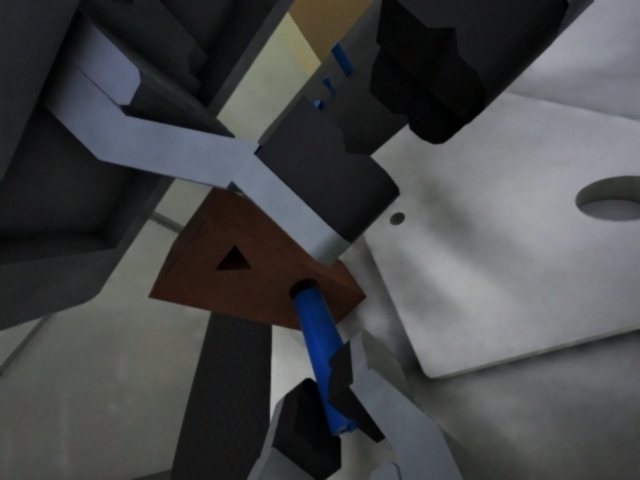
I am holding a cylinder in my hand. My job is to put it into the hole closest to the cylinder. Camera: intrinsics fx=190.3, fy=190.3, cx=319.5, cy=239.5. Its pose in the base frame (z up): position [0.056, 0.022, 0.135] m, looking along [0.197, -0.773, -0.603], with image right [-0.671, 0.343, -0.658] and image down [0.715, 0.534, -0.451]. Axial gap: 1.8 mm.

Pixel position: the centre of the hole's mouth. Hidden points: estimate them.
(305, 290)
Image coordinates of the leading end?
(307, 297)
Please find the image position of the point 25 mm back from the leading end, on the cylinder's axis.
(325, 345)
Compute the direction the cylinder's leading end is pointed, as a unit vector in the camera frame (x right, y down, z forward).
[-0.33, -0.53, 0.78]
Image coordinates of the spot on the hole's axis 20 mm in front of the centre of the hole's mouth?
(318, 325)
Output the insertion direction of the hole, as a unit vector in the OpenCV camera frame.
[-0.34, -0.53, 0.77]
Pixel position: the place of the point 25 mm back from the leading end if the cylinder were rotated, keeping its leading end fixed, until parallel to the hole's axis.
(326, 345)
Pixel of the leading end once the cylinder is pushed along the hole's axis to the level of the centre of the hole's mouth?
(306, 294)
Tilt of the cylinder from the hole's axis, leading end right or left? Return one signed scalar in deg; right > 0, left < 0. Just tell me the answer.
1
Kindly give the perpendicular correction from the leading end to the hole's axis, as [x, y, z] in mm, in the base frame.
[-2.1, 0.0, 3.3]
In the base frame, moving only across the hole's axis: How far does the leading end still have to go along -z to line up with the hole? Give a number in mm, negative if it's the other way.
-3.3
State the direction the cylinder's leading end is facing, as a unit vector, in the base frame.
[0.00, -1.00, -0.02]
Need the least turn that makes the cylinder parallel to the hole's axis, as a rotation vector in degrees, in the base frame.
[-1, 0, 0]
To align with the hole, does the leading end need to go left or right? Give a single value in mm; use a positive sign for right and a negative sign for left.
-0.1
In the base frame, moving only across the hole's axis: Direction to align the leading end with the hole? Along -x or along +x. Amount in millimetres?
2.1 mm -x
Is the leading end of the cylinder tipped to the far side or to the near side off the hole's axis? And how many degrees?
1 degree to the far side
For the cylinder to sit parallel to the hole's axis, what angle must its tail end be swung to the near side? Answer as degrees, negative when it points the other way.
-1
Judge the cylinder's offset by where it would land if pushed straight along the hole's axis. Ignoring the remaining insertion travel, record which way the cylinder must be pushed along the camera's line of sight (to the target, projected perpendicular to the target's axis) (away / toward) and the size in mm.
Toward, 3.9 mm
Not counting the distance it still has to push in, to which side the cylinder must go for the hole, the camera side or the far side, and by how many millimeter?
To the camera side, 3.9 mm.
